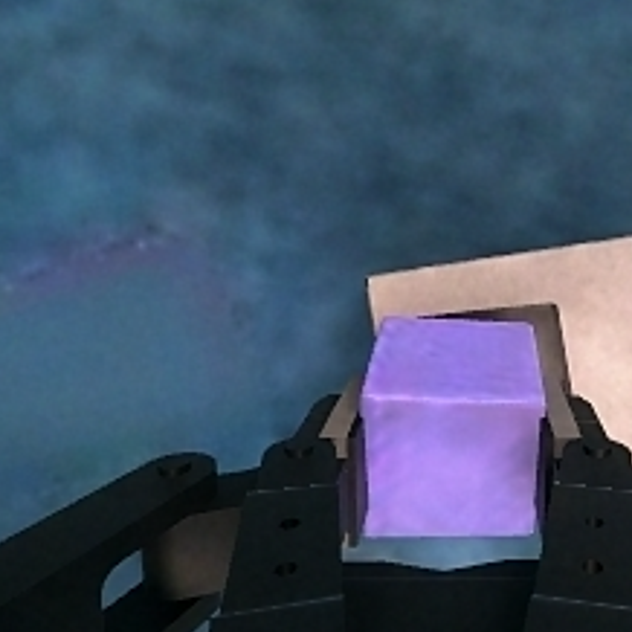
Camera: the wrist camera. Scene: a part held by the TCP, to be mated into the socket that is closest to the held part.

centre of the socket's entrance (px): (493, 380)
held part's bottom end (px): (456, 378)
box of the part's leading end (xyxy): [379, 315, 534, 435]
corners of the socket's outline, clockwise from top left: (407, 319), (557, 296), (580, 443), (428, 467)
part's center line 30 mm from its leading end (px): (453, 456)
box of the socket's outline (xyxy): [407, 296, 580, 467]
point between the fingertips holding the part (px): (454, 423)
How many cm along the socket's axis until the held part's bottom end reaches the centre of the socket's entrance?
Unclear from nearly end-on: about 1.4 to 3.3 cm. A look from the side would settle it.
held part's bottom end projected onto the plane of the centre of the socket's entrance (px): (460, 370)
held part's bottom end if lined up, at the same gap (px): (493, 388)
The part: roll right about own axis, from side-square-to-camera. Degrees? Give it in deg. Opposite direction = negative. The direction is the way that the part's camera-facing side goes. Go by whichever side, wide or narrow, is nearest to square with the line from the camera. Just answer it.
-1
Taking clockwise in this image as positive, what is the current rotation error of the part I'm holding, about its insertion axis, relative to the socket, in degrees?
+10°
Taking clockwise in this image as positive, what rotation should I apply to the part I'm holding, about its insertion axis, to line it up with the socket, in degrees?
-10°
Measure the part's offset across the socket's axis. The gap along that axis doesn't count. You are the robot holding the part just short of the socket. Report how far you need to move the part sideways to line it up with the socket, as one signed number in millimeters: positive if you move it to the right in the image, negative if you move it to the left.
+9 mm
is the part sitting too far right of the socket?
no
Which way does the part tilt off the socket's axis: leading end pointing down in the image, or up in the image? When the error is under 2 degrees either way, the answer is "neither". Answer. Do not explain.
up
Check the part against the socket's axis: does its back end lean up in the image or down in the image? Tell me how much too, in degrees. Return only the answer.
down, 27 degrees
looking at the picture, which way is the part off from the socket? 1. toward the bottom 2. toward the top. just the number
2
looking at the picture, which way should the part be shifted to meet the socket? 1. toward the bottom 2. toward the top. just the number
1
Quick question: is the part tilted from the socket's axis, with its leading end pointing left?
yes
